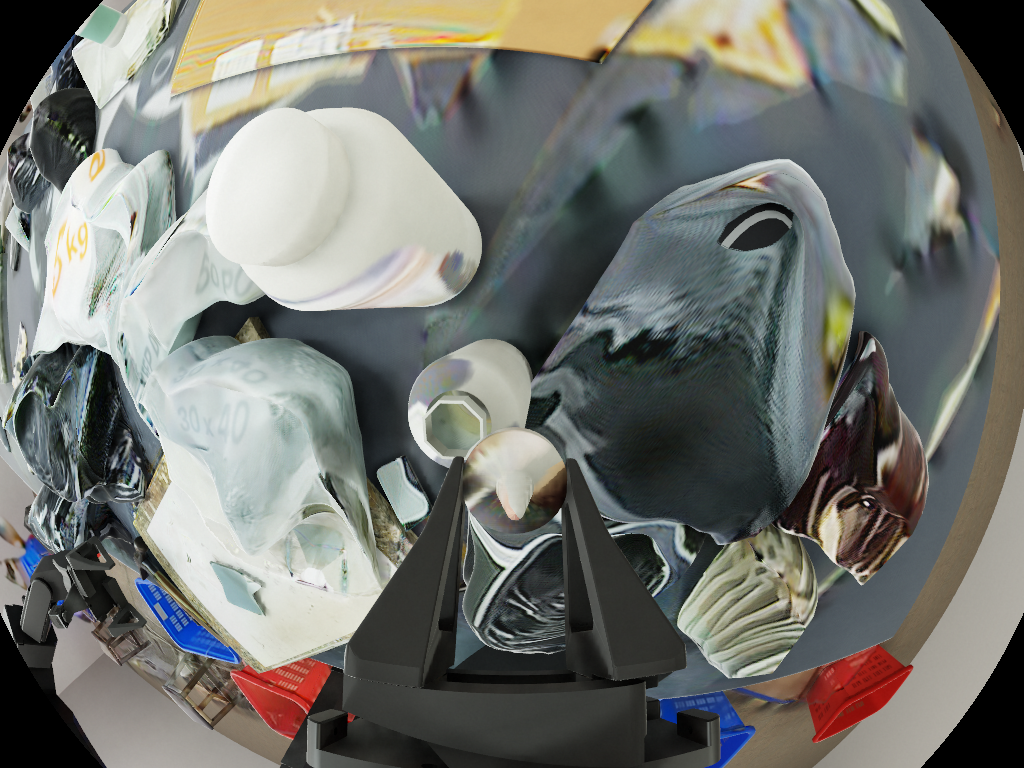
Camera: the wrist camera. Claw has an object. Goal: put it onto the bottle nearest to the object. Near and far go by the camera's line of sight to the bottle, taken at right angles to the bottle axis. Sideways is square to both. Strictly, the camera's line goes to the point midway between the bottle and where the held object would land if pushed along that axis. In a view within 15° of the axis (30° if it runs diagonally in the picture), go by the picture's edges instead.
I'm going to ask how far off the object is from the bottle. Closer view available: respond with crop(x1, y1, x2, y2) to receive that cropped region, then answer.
crop(350, 310, 670, 630)
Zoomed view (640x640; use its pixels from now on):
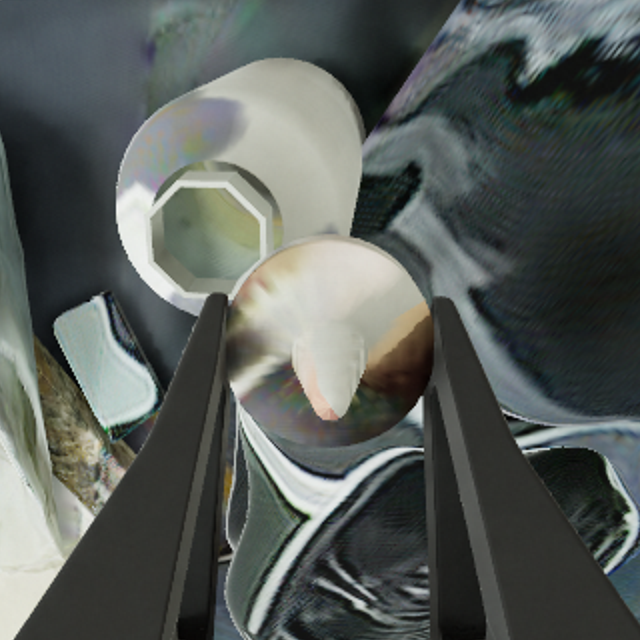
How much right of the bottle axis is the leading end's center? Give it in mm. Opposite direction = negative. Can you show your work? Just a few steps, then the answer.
Leading end at (328, 330), bottle at (205, 241)
Gap along the axis ≈ 36.4 mm
Pushed straight on, it lands at (340, 264)
Its miss has a component of 133.5 px right
Scale that way ≈ 4.28 px/mm
Offset = 133.5 / 4.28 = 31.2 mm
Final answer: 31.2
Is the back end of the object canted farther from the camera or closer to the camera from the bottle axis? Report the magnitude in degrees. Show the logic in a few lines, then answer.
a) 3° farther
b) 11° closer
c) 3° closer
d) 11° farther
If it were straight, the object would be seen about 26° from end-on
It's seen about 15° from end-on
Its back end leans 26 - 15 = 11° closer to the camera, so its leading end points farther from the camera
Final answer: b
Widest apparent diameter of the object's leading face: 196 px
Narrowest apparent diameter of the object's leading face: 187 px
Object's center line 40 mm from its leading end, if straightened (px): (305, 448)
